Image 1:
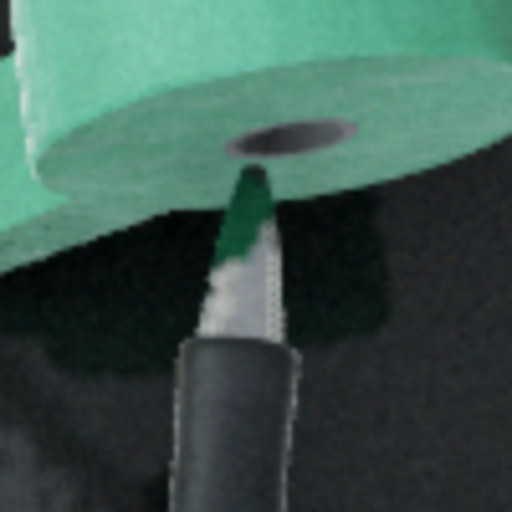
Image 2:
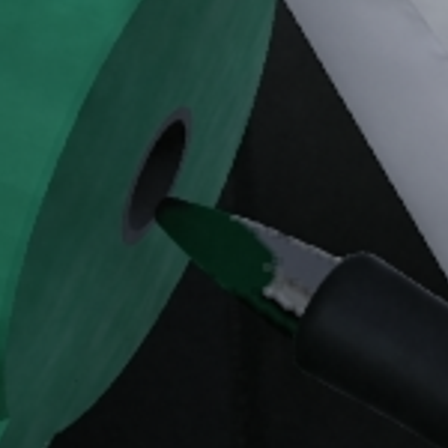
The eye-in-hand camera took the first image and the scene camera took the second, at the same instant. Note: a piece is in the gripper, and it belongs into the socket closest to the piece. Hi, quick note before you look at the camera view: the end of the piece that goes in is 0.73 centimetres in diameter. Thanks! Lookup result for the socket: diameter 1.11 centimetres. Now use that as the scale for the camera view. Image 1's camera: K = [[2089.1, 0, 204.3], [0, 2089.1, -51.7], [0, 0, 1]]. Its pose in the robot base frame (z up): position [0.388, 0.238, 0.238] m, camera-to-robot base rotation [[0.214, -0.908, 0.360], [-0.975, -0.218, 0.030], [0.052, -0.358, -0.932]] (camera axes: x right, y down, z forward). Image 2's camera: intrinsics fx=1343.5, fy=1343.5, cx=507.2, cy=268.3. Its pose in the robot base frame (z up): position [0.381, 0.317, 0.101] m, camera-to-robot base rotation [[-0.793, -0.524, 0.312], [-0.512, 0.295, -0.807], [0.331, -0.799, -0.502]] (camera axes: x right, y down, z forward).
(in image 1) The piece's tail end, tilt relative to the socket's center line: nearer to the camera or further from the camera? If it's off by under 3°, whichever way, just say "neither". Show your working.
If it were straight, the piece would be seen about 76° from end-on
It's seen about 75° from end-on
Its tail end leans 76 - 75 = 1° nearer to the camera, so its leading end points further from the camera
=> neither

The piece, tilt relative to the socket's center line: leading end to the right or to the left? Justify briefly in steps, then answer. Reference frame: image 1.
Leading end at (254, 168)
20 mm back along its center line: (238, 367)
If it were straight, that would be at (285, 366)
The difference has a component of 46.7 px to the left
At about 10.27 px/mm, that's 46.7 / 10.27 = 4.5 mm
Its tail end leans asin(4.5 / 20) = 13° that way, so its leading end points to the right
=> Right

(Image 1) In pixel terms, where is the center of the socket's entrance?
(291, 139)

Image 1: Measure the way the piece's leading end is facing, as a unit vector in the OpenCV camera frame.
[0.09, -0.93, 0.36]

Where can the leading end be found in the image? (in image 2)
(162, 208)

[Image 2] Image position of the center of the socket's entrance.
(158, 176)

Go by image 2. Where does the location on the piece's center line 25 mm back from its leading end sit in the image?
(395, 347)

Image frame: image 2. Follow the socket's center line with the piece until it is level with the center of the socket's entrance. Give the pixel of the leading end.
(137, 198)

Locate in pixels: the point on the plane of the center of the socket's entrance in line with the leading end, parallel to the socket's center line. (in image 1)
(251, 145)

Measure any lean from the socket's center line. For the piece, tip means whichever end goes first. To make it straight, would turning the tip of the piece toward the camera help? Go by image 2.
Yes
